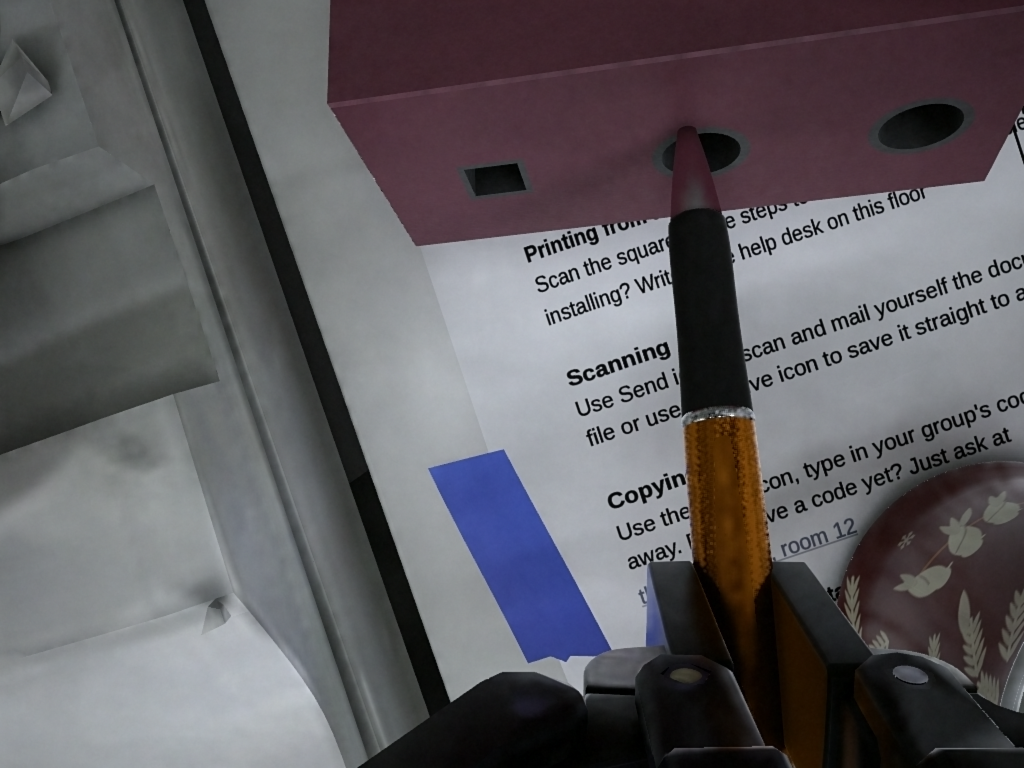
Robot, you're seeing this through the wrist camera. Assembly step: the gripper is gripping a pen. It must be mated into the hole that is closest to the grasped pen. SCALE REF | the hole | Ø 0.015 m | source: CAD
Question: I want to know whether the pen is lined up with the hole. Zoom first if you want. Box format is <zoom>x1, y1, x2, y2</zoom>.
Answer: <zoom>560, 30, 840, 310</zoom>
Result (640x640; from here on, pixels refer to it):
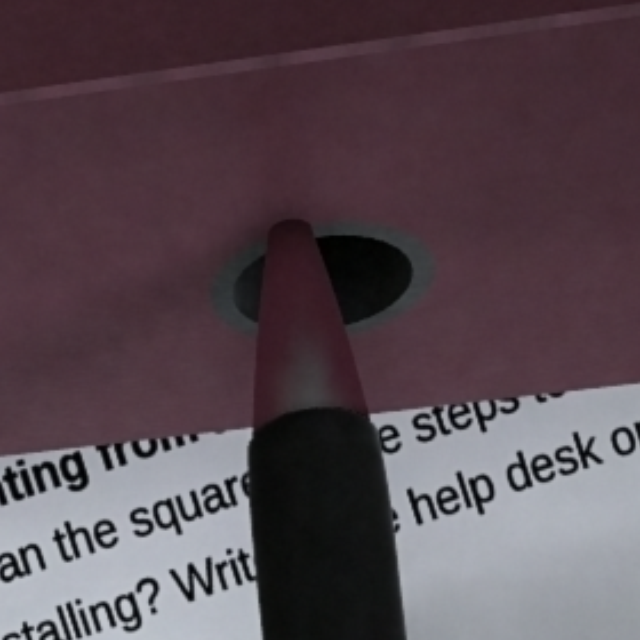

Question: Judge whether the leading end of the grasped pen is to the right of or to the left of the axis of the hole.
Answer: Left

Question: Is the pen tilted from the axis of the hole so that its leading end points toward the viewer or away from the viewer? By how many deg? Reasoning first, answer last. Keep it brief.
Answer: If it were straight, the pen would be seen about 58° from end-on
It's seen about 59° from end-on
Its tail end leans 59 - 58 = 1° away from the viewer, so its leading end points toward the viewer
So: Toward, 1 degree

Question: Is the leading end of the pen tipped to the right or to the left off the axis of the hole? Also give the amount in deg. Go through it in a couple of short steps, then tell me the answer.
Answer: Leading end at (289, 230)
30 mm back along its center line: (326, 574)
If it were straight, that would be at (324, 571)
The difference has a component of 1.0 px to the right
At about 13.37 px/mm, that's 1.0 / 13.37 = 0.1 mm
Its tail end leans asin(0.1 / 30) = 0° that way
So: 0 degrees

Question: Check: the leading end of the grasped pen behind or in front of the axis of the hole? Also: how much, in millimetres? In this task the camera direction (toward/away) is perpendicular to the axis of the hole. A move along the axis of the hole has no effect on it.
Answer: In front, 10.1 mm

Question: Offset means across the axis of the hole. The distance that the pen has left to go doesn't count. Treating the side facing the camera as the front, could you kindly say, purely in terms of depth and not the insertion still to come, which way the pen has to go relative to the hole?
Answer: Toward the back
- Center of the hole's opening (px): (322, 284)
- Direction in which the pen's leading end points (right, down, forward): [-0.04, -0.95, 0.30]
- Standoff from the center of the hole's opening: 0.6 mm
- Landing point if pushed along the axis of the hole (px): (289, 223)
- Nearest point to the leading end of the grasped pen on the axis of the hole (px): (322, 291)
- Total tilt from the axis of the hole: 1 degree
